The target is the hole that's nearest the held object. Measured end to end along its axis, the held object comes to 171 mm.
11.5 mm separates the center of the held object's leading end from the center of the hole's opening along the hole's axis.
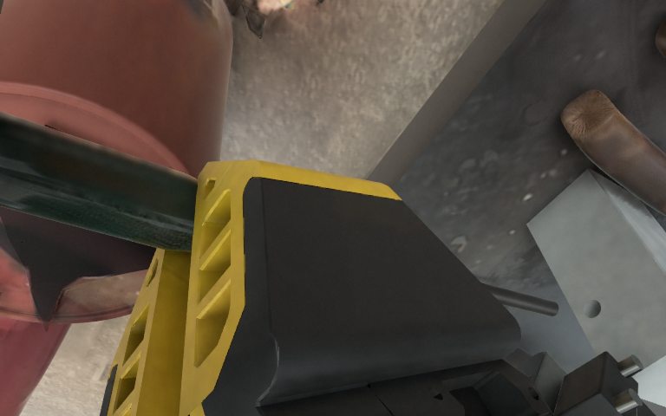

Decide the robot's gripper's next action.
Swing the held object's tail end 4.3° toward the top of the picture and 2.2° further from the camera, pivoting on its leading end. Move the held object 4.9 mm toward the top of the picture and 3.9 mm nearer to the camera. Then slide it straight in.
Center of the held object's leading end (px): (553, 309)
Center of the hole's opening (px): (592, 308)
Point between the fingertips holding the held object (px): (214, 198)
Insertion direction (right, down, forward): [0.83, 0.35, 0.43]
